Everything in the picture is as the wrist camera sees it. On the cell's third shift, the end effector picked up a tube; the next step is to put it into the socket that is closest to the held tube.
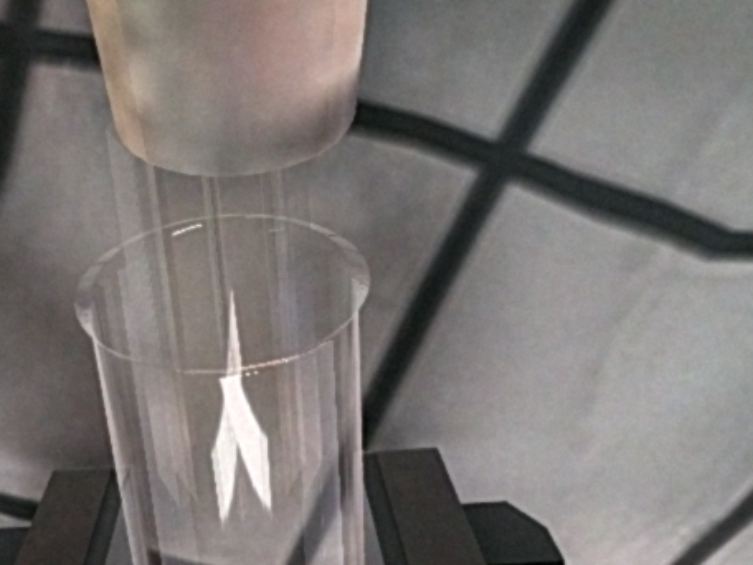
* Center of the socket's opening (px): (234, 118)
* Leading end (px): (204, 118)
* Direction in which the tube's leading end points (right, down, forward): [-0.11, -0.81, -0.57]
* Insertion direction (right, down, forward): [-0.09, -0.76, -0.64]
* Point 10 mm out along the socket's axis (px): (242, 251)
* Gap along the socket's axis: 1 mm
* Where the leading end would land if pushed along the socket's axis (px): (202, 98)
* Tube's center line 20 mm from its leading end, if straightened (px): (223, 356)

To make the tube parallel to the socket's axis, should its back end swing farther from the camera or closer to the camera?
Farther

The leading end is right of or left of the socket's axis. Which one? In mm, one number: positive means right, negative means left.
-2

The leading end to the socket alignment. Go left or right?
Right

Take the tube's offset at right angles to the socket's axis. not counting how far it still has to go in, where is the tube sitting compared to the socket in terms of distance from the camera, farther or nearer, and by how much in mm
farther, 3 mm

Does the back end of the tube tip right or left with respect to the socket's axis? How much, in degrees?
1.2° right
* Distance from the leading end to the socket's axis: 4 mm
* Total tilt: 5.1°
